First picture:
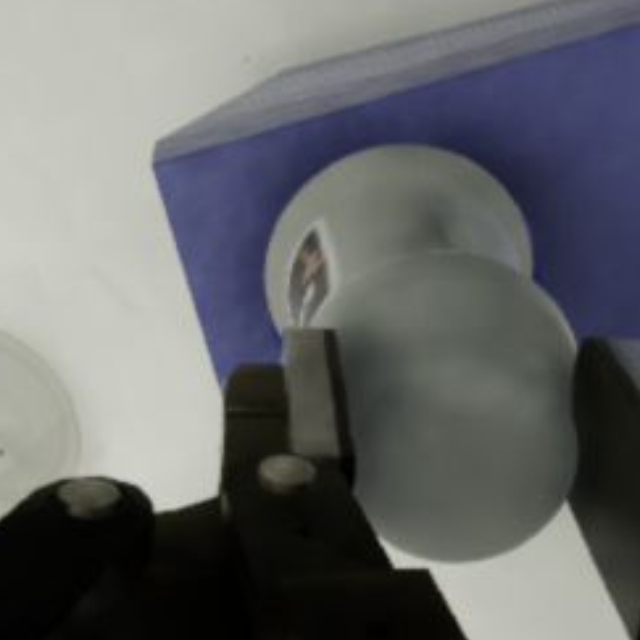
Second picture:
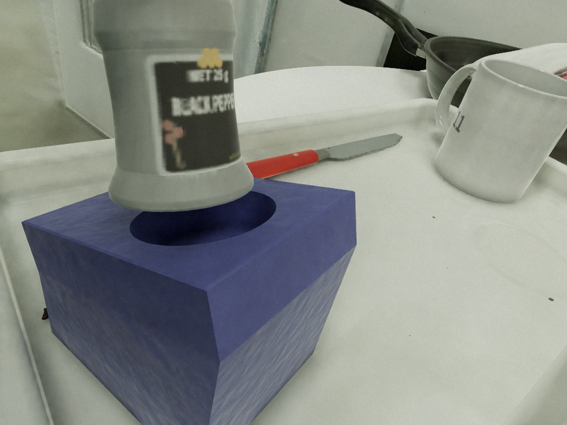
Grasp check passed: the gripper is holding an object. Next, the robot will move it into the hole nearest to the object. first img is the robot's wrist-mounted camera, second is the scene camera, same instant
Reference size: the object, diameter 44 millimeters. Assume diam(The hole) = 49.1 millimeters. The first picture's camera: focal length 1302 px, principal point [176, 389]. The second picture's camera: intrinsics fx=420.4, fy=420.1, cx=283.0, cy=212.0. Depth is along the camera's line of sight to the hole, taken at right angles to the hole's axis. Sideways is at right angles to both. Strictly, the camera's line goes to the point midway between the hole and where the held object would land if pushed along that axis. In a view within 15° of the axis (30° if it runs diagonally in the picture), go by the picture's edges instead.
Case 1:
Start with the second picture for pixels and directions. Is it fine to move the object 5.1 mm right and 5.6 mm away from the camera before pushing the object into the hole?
Not yet. Tilt the object's back end 4 degrees left, pivoting on its leading end. Then make that move, and push it straight in.
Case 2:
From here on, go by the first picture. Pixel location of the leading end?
[396, 271]
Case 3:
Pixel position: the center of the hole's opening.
[402, 291]
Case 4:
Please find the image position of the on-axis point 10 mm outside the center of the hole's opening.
[411, 308]
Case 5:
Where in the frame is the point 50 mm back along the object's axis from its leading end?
[439, 400]
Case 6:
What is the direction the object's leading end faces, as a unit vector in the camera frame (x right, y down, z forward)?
[0.04, -0.43, 0.90]
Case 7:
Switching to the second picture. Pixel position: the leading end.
[184, 189]
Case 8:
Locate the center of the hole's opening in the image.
[204, 213]
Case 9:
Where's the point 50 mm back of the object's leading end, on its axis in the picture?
[165, 15]
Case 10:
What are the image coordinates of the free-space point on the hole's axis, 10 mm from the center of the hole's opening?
[199, 185]
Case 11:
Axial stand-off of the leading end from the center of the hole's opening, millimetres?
11.1 mm
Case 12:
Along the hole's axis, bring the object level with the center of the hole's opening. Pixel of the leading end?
[190, 221]
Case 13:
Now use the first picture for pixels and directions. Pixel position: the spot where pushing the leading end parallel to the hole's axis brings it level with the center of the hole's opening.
[387, 254]
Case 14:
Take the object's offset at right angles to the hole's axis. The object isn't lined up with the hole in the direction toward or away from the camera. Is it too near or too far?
Too near
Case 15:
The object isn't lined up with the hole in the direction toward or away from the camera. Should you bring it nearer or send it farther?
Farther
